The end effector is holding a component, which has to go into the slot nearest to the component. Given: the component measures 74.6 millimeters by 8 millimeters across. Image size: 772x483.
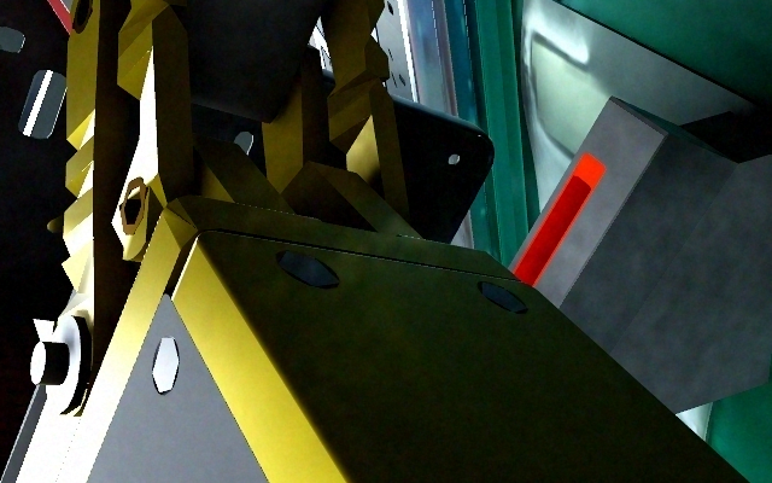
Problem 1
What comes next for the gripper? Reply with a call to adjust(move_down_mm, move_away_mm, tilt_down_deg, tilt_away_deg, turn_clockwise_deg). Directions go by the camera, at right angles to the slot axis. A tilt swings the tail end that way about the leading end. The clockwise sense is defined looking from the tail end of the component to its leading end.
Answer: adjust(4.0, 2.7, -1, 4, 2)
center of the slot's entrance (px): [519, 285]
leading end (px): [437, 250]
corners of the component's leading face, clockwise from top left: [484, 141], [500, 154], [393, 352], [381, 336]
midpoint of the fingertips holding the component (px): [17, 128]
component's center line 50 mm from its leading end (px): [286, 215]
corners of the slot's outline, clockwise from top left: [574, 173], [592, 188], [468, 389], [456, 371]
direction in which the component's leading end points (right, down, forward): [0.79, 0.18, 0.58]
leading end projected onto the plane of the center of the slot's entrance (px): [528, 274]
